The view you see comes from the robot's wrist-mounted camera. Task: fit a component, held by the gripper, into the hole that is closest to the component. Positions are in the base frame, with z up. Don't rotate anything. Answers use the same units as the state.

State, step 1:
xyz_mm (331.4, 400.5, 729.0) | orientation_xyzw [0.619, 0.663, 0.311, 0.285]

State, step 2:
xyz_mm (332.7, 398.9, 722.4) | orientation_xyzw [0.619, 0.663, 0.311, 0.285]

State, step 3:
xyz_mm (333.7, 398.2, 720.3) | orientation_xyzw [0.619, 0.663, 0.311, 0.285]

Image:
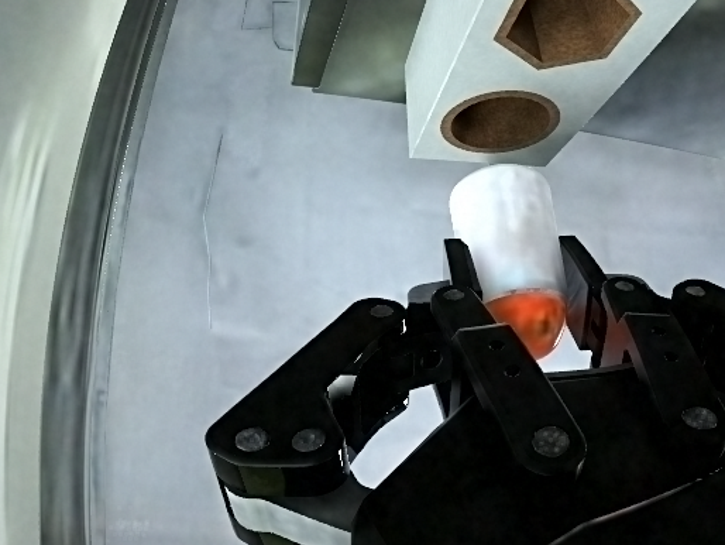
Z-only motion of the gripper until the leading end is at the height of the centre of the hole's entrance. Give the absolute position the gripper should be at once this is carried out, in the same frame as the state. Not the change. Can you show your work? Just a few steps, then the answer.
Now at (333.7, 398.2, 720.3)
Move by (0.0, 0.0, -25.1)
x: 333.7 + 0.0 = 333.7
y: 398.2 + 0.0 = 398.2
z: 720.3 - 25.1 = 695.2
Final answer: (333.7, 398.2, 695.2)

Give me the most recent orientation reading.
[0.619, 0.663, 0.311, 0.285]
